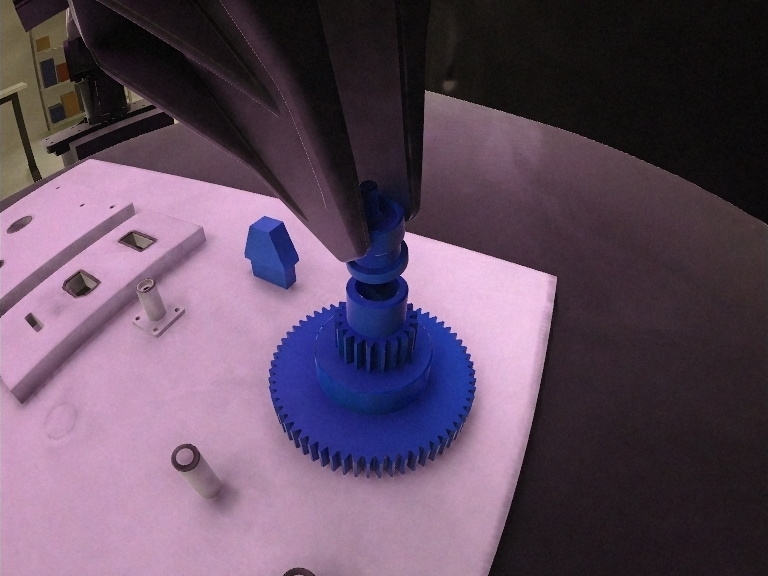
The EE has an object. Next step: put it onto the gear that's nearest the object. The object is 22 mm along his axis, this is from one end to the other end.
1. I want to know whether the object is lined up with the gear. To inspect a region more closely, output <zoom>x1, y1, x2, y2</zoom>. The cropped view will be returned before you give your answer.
<zoom>260, 120, 480, 340</zoom>
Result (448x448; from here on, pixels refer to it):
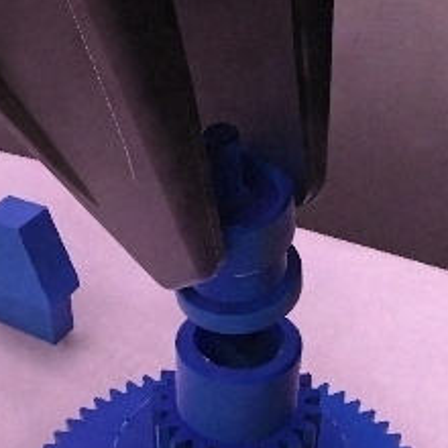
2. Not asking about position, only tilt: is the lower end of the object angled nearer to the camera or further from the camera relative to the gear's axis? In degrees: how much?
Further, 12 degrees
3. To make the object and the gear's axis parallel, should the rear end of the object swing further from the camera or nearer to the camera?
Further
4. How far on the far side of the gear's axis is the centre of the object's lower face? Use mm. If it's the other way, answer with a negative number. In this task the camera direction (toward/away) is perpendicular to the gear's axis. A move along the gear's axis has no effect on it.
0.4
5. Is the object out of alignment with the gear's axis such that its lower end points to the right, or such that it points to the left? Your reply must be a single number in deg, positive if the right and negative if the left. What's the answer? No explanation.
6
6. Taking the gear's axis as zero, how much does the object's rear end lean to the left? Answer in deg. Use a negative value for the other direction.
6
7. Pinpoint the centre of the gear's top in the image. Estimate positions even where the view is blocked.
(239, 337)
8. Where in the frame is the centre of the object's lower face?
(239, 286)
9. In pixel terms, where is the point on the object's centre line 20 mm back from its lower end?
(221, 149)
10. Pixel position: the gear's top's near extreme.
(237, 381)
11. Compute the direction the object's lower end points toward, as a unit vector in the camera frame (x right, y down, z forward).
[0.07, 0.61, 0.79]
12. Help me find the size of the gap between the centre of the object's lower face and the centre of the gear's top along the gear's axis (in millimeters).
7.2 mm
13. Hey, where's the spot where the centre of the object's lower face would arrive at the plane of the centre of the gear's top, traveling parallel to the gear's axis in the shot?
(237, 335)
